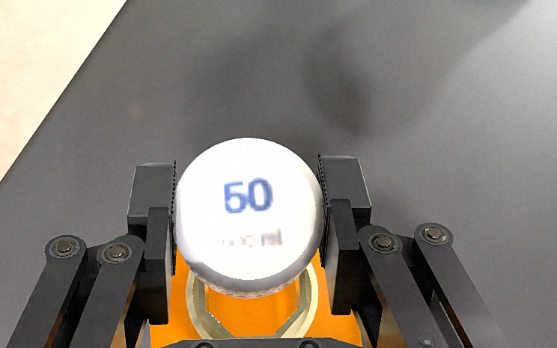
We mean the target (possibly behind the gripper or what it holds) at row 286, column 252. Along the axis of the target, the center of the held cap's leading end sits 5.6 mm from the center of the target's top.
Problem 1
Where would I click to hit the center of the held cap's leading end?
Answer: (247, 226)

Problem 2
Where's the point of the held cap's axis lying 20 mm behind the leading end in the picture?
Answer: (248, 211)

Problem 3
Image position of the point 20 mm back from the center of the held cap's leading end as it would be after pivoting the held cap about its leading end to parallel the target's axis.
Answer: (247, 212)

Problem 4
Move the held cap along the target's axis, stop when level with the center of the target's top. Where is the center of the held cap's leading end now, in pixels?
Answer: (247, 229)

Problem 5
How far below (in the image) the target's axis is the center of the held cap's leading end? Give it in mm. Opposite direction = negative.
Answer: -13.3

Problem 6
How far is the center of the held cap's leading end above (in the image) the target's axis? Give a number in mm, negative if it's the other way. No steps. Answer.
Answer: 13.3
